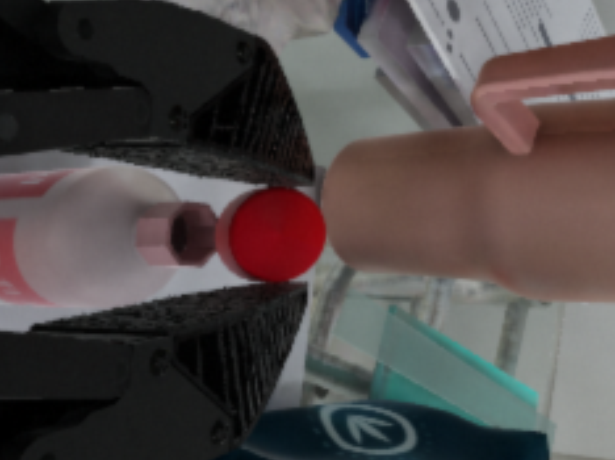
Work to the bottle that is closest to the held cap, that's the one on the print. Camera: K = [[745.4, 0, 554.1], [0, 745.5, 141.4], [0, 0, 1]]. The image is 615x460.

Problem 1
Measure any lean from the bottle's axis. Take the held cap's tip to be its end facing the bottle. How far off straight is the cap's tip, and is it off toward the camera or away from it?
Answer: 29°, away from the camera

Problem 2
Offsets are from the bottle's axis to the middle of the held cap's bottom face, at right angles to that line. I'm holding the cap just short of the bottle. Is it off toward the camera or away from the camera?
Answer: It's off toward the camera.
